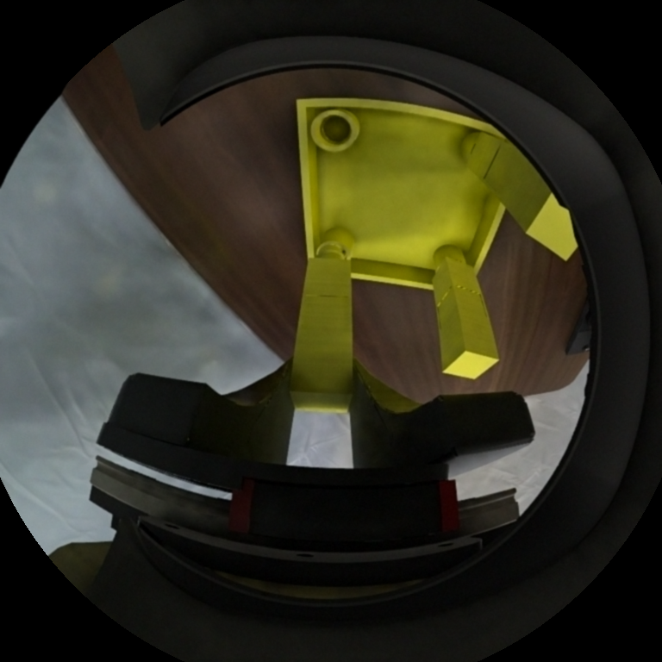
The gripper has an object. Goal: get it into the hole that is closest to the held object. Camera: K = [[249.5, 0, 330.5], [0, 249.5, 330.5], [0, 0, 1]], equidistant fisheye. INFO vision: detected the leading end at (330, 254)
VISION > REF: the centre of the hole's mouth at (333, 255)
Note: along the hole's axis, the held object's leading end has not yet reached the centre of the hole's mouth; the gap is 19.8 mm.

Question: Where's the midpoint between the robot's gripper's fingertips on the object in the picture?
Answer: (323, 353)
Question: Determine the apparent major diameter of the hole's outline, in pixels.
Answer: 27
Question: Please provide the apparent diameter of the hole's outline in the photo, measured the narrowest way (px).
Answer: 21
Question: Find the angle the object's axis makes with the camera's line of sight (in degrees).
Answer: 37
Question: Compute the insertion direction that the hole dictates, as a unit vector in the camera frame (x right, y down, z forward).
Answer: [0.18, -0.79, 0.59]
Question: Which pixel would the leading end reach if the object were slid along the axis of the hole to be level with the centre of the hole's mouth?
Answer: (334, 241)
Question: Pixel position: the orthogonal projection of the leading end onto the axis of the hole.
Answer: (329, 268)
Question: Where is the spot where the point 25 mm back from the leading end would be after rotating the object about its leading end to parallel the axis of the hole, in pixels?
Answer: (324, 273)
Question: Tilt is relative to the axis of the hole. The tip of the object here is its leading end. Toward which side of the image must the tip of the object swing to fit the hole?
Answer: Right
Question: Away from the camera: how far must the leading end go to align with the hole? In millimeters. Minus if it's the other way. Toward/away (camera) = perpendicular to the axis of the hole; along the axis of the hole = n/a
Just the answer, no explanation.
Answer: +15.1
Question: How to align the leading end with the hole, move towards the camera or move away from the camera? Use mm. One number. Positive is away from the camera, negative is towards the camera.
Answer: +15.1
